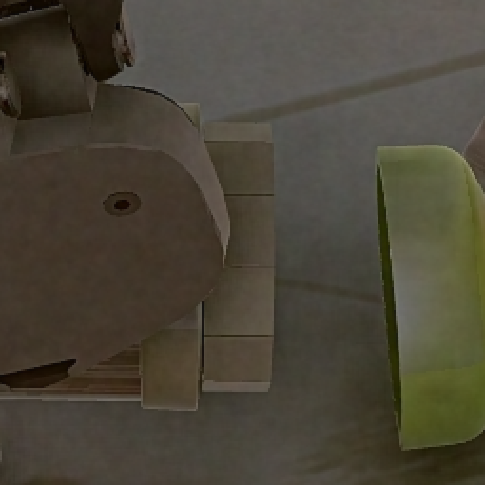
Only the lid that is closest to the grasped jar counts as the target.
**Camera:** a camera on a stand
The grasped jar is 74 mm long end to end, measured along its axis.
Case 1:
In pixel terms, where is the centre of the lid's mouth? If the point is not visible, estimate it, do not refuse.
(389, 298)
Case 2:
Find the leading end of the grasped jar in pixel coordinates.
(269, 257)
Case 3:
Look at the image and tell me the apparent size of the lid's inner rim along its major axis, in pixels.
270 px
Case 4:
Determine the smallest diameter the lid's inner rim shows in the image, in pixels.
11 px
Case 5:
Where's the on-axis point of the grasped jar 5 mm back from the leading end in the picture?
(233, 256)
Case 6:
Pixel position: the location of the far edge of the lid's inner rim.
(384, 297)
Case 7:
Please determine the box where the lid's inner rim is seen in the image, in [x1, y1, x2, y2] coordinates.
[377, 165, 401, 433]
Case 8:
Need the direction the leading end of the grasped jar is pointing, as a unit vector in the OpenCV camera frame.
[1.00, 0.01, 0.00]
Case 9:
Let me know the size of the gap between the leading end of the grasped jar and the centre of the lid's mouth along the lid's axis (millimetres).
16 mm
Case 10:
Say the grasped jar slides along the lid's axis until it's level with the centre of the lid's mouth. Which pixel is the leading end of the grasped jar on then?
(387, 247)
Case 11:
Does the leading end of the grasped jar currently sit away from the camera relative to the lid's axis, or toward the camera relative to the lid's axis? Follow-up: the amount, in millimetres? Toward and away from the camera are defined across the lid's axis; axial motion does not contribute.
Can't tell exactly from this view: somewhere between 26 mm toward and 2 mm away. I'd look again from closer, or from another side.
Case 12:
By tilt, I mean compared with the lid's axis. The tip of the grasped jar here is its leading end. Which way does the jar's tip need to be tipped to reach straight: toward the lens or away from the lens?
Toward the lens, by 3°.
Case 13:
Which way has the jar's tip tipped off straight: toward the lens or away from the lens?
Away from the lens, by 3°.
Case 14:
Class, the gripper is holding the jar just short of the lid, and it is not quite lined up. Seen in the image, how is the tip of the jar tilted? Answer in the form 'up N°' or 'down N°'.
down 5°
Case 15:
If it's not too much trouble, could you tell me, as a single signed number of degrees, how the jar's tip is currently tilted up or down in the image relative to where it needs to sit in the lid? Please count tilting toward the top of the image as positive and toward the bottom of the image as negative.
-5°
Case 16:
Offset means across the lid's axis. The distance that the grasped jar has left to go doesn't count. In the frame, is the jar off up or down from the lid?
up
